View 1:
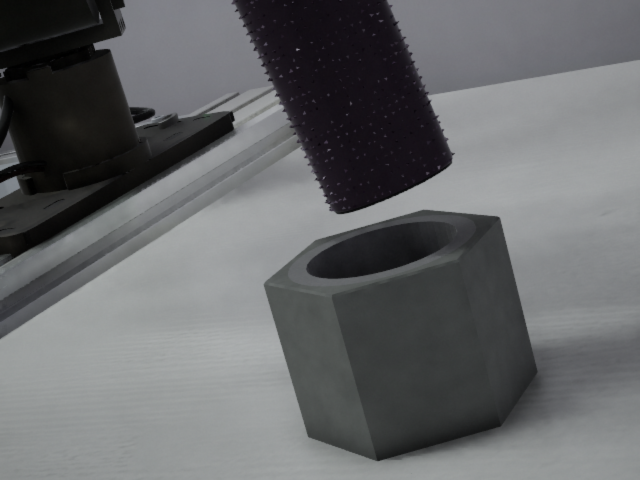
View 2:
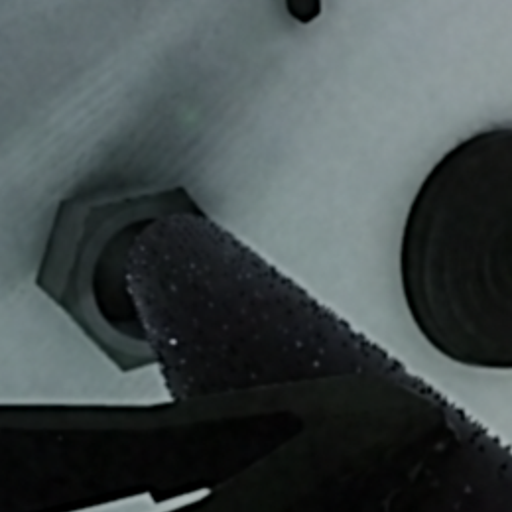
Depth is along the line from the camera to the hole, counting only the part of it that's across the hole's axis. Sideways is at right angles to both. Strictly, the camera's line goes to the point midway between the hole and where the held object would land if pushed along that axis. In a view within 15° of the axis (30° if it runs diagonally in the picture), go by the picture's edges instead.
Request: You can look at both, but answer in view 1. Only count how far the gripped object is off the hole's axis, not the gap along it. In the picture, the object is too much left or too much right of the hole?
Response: Too much right
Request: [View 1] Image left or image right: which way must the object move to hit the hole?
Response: Image left
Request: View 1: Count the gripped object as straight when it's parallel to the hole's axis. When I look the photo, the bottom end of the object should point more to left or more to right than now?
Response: left
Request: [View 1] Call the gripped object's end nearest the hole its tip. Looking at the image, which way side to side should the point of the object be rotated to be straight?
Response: Left
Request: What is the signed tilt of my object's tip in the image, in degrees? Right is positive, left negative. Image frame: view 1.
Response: 9.2°
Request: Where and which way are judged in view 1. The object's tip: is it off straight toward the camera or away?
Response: Toward, by 6.3°.
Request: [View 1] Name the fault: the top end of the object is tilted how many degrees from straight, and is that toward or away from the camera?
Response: 6.3 degrees away from the camera
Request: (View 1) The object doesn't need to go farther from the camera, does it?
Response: Yes, it does.
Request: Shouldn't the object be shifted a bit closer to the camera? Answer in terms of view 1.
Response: No
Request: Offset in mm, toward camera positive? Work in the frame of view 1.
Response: 1 mm
